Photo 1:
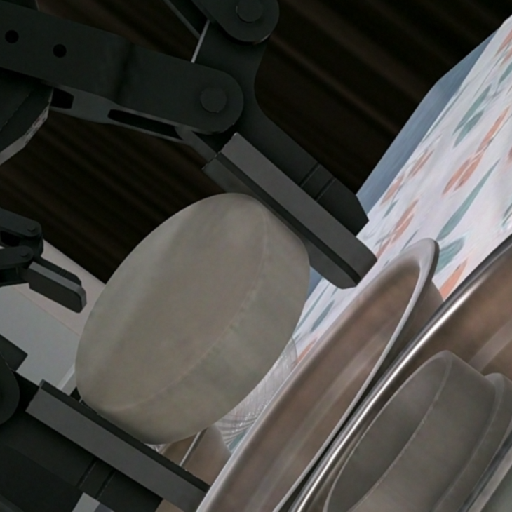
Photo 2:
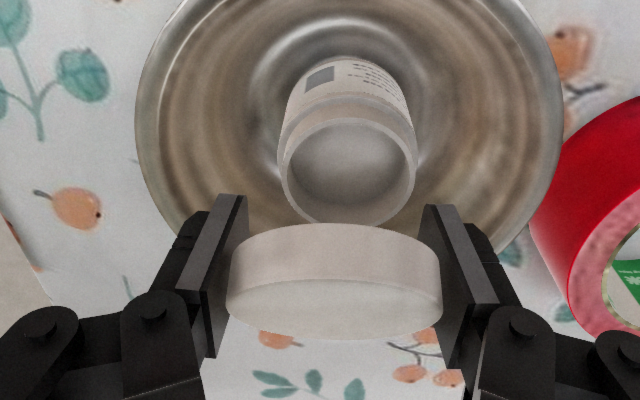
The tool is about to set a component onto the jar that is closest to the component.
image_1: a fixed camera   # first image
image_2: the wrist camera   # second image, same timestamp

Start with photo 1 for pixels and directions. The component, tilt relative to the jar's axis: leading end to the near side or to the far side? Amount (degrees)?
far side, 26°
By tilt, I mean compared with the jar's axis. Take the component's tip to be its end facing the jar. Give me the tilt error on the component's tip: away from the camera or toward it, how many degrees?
Away from the camera, 26°
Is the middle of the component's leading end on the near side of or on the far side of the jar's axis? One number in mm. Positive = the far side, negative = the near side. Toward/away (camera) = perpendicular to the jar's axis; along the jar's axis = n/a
-1
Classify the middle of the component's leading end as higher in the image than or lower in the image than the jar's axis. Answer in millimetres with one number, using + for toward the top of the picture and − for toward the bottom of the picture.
-4
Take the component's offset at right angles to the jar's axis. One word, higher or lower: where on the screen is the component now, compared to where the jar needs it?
lower
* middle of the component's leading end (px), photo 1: (210, 332)
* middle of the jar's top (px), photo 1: (385, 436)
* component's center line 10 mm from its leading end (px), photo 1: (175, 304)
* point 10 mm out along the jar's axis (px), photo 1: (345, 407)
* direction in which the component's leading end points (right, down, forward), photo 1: [0.63, 0.58, 0.52]
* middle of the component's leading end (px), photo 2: (334, 267)
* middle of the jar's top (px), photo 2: (347, 179)
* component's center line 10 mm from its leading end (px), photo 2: (333, 307)
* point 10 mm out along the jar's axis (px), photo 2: (348, 196)
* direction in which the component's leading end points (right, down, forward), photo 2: [0.04, -0.87, 0.49]
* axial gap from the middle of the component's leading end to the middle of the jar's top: 41 mm
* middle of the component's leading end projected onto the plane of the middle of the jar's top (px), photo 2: (335, 180)
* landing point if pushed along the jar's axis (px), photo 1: (375, 453)
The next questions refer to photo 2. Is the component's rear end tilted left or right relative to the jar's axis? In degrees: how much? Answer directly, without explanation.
left, 1°
